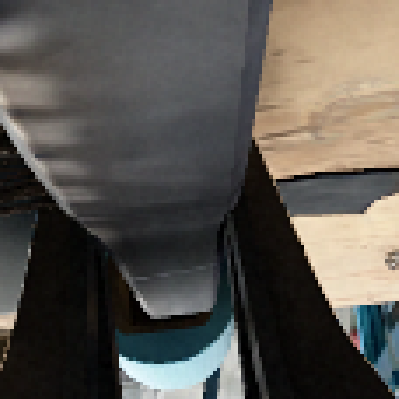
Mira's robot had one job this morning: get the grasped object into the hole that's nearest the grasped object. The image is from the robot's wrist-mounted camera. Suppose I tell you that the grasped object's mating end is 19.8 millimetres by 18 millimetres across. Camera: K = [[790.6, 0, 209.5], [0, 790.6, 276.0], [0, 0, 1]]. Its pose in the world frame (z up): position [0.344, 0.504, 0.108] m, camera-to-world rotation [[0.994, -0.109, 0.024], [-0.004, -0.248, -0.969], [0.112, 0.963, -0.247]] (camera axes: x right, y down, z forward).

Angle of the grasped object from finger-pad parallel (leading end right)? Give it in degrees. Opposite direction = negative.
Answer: 0
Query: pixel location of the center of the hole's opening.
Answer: (159, 285)
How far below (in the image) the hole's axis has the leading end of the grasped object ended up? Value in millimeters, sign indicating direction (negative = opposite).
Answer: 0.5
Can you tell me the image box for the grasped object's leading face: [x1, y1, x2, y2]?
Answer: [140, 248, 216, 317]
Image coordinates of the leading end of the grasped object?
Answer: (177, 282)
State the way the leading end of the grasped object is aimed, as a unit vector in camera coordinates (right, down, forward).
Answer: [-0.01, 0.17, 0.99]
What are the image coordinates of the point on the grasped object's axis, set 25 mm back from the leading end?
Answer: (174, 265)
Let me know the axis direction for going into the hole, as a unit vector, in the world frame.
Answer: [0.00, -1.00, 0.00]
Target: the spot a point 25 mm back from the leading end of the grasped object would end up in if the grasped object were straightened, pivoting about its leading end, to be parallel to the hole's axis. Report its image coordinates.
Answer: (173, 257)
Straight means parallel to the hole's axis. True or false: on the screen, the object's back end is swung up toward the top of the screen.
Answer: False
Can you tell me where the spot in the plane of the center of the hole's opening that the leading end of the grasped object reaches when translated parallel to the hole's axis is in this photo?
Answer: (178, 287)
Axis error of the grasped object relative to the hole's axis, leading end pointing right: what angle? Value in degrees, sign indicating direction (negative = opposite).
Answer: -1
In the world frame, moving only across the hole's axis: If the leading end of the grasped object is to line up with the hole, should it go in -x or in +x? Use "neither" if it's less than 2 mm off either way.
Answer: -x
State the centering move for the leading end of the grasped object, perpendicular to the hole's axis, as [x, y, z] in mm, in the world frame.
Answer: [-5.4, 0.0, -1.1]
